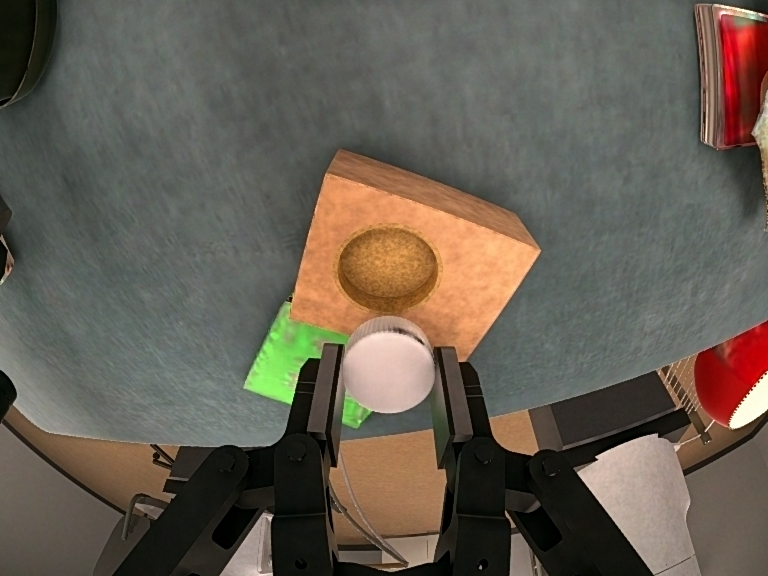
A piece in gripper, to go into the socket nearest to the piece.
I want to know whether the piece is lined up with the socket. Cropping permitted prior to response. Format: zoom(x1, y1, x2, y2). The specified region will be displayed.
zoom(250, 210, 520, 480)
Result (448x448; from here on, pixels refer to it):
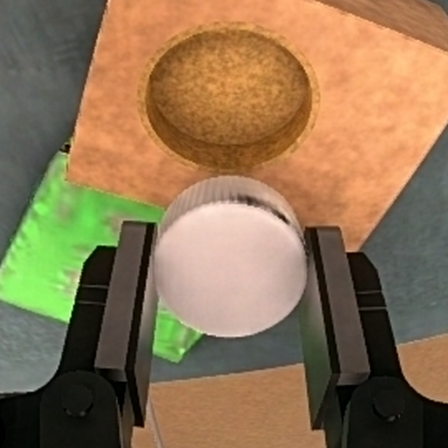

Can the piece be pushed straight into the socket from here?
Not yet. Tilt the piece's back end 21° away from the viewer, pivoting on its leading end. Shift the piece 23.5 mm toward the viewer. Then push it straight in.
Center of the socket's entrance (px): (228, 104)
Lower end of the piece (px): (229, 240)
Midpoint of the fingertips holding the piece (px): (230, 274)
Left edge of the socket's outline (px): (145, 104)
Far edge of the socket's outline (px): (228, 168)
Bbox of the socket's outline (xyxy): [145, 29, 312, 168]
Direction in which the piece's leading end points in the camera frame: [0.00, -0.26, 0.96]
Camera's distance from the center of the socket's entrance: 13.0 cm
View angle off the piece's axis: 26°
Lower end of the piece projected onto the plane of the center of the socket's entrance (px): (229, 183)
